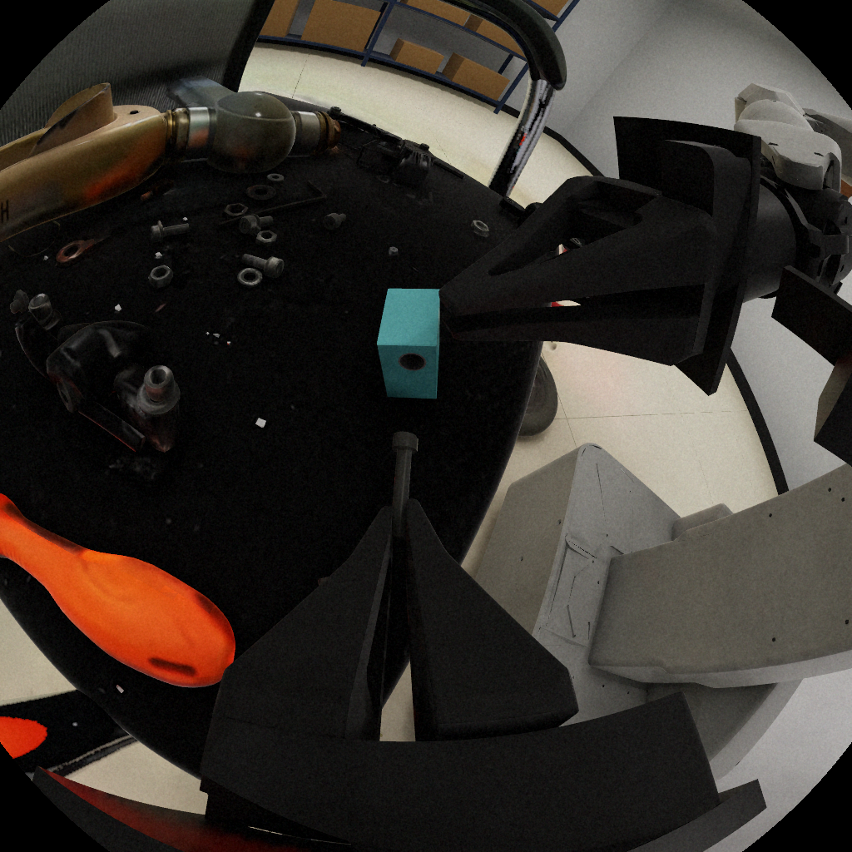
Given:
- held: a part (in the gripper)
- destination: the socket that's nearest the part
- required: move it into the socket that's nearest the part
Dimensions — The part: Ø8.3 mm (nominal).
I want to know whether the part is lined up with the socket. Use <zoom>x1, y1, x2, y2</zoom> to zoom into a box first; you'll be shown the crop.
<zoom>320, 310, 540, 530</zoom>
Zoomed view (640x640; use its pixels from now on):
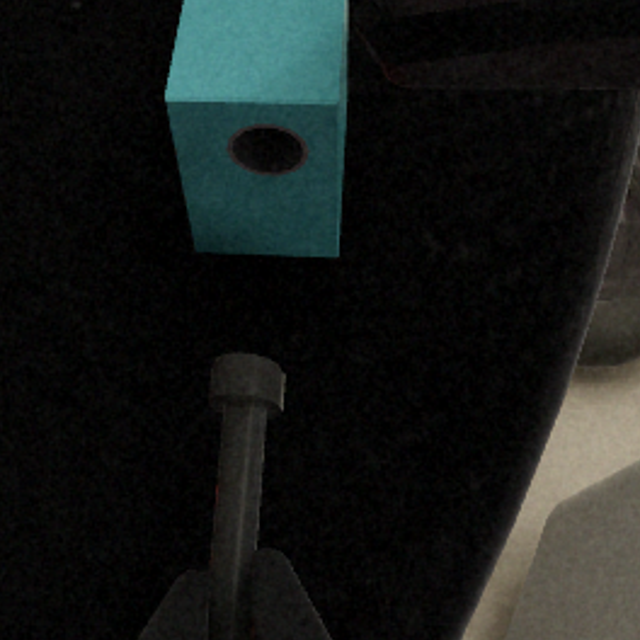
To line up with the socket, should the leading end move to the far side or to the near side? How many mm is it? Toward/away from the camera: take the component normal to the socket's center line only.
Near side, 0.1 mm
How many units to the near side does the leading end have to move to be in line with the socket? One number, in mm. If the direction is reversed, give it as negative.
+0.1
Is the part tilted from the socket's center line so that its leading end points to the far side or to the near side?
Near side
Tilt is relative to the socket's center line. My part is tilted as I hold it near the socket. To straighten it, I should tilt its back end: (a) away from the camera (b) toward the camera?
b
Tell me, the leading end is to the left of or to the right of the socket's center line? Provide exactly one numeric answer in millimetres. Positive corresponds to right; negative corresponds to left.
+0.4
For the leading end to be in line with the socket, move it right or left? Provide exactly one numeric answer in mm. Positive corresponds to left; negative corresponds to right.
+0.4
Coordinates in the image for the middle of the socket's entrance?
(267, 150)
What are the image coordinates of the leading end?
(249, 364)
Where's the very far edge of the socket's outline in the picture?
(265, 172)
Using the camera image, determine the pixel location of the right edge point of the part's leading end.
(286, 368)
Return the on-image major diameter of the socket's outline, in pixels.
72 px
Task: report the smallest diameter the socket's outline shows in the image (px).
44 px
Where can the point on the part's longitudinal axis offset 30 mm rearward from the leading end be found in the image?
(224, 632)
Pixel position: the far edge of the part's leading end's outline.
(247, 378)
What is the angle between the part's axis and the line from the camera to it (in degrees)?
68°
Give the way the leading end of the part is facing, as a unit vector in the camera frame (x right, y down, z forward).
[0.07, -0.91, 0.41]
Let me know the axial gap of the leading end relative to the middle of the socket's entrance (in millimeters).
30.4 mm
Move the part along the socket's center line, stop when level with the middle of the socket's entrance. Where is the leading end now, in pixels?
(270, 151)
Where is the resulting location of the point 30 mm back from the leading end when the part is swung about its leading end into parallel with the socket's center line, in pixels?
(224, 628)
